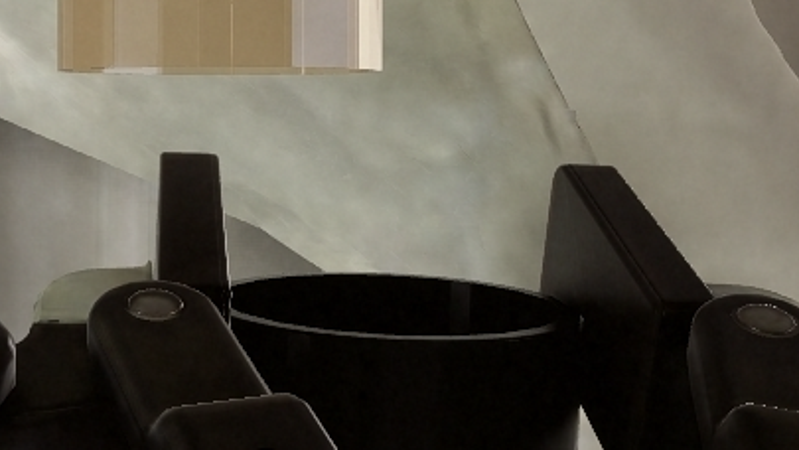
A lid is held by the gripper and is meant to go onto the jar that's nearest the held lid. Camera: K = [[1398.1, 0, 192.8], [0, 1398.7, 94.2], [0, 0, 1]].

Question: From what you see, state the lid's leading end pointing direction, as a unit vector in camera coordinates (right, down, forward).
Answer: [0.02, -1.00, -0.03]
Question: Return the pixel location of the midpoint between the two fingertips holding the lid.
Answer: [375, 222]
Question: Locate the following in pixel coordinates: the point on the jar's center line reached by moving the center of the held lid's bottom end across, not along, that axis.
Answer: [213, 298]
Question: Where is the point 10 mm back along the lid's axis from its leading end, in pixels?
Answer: [386, 386]
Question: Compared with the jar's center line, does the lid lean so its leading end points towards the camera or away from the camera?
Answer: towards
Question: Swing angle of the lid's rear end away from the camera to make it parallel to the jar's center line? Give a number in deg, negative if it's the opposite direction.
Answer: -2
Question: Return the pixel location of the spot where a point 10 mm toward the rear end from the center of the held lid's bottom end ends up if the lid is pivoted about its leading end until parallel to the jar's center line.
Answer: [387, 386]
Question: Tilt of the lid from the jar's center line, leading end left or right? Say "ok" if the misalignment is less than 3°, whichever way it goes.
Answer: ok
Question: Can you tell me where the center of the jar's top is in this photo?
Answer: [216, 73]
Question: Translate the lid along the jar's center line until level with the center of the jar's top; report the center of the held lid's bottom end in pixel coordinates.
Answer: [390, 74]
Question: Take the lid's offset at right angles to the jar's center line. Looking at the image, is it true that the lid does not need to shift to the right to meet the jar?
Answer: Yes
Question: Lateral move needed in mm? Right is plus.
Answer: -20 mm
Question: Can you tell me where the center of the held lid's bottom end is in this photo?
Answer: [388, 301]
